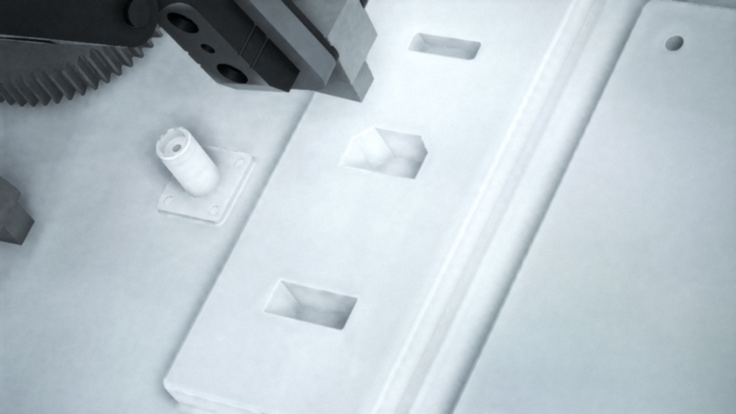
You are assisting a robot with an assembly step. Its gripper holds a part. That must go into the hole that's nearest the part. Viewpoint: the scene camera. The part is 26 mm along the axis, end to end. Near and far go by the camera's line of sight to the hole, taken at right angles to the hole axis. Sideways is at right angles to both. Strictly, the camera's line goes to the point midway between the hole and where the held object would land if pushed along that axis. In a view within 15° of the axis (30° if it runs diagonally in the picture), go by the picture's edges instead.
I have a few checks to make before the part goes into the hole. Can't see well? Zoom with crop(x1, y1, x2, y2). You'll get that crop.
crop(190, 0, 450, 260)
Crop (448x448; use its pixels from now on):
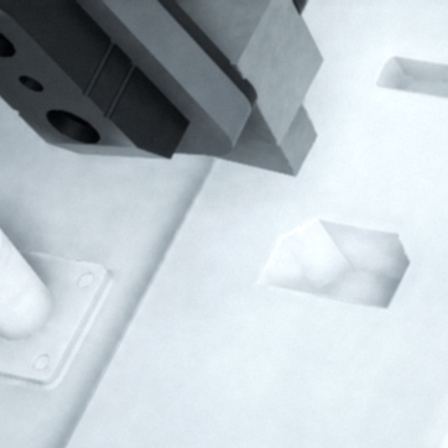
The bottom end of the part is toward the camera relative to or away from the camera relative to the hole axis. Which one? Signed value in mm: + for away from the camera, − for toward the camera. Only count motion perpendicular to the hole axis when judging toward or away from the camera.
2
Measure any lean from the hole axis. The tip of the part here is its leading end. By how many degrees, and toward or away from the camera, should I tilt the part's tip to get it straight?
5 degrees, toward the camera.
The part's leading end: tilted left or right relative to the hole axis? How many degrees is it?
left, 4°
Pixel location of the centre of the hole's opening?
(338, 260)
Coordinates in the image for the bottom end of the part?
(248, 134)
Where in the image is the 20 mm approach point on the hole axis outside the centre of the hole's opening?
(272, 164)
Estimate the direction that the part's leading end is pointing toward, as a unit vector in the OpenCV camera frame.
[0.29, 0.52, 0.80]
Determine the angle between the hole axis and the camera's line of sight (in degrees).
42°
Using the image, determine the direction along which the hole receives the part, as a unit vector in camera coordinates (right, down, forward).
[0.39, 0.54, 0.75]
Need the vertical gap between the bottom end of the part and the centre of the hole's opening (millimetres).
25 mm
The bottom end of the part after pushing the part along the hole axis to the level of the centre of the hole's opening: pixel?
(331, 253)
